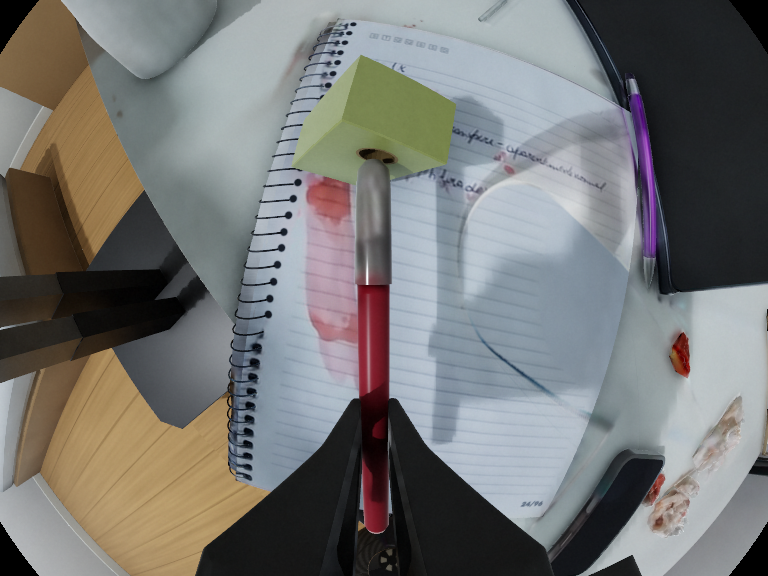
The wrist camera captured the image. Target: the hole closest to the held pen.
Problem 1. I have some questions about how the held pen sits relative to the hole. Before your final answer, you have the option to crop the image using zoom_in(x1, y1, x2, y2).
zoom_in(280, 140, 450, 310)
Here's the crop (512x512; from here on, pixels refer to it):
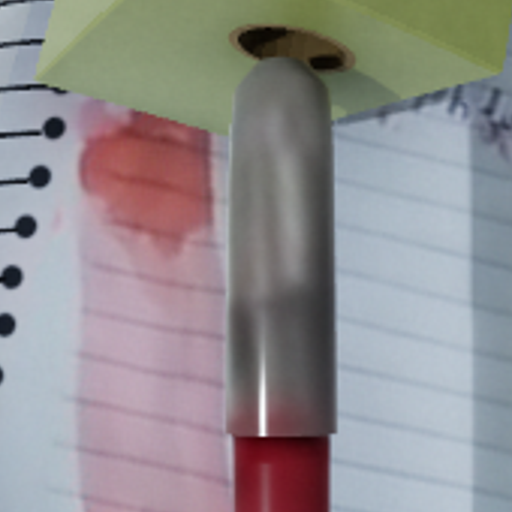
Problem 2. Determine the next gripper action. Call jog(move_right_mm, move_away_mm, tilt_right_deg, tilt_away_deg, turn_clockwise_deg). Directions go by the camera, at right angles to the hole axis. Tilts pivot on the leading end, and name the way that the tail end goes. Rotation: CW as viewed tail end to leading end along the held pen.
jog(0.8, 0.2, -11, 1, 0)
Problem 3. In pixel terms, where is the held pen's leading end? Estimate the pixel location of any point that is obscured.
(282, 61)
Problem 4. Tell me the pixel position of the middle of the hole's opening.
(292, 49)
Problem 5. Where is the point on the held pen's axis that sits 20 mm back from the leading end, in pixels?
(281, 238)
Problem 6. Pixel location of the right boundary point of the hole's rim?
(346, 61)
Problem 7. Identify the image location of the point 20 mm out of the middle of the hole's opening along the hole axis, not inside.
(255, 222)
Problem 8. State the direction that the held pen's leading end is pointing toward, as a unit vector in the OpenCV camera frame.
[0.00, -1.00, -0.07]
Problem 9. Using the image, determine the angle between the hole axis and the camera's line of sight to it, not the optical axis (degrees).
70
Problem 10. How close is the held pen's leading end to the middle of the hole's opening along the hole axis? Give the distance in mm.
2 mm
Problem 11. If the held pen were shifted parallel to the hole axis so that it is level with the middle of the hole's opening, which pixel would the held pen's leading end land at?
(284, 47)
